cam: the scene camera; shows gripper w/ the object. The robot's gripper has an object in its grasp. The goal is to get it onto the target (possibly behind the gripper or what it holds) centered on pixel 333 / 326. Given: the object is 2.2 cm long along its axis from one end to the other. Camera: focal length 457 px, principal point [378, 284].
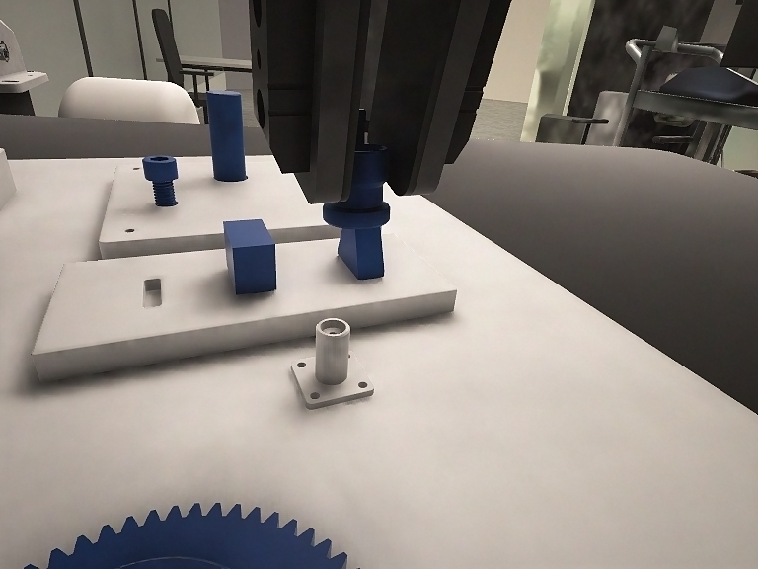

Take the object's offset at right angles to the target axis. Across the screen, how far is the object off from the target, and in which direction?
4.2 mm to the right
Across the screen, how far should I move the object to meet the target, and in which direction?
4.2 mm to the left
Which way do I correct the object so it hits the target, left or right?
left
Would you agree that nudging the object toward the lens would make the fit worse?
No
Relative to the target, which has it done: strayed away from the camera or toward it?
away
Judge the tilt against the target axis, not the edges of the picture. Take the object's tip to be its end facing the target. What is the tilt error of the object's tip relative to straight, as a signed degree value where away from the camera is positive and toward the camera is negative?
-4°
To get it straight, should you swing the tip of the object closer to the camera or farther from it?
farther
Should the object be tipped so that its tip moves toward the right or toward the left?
Its tip should move toward the left.
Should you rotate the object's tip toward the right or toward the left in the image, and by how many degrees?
Toward the left, 3°
